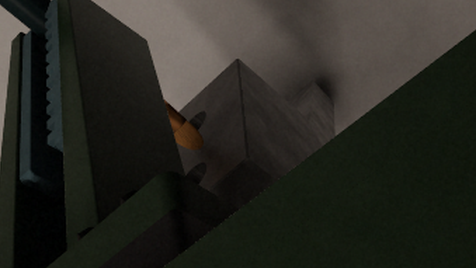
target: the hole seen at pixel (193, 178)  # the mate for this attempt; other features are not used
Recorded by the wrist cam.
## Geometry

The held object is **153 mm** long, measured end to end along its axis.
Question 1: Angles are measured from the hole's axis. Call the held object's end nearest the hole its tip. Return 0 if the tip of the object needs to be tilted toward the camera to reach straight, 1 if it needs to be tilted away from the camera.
0
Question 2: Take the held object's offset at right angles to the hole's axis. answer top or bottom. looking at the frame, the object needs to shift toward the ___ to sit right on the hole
bottom
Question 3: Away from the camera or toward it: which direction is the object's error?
Away from the camera.
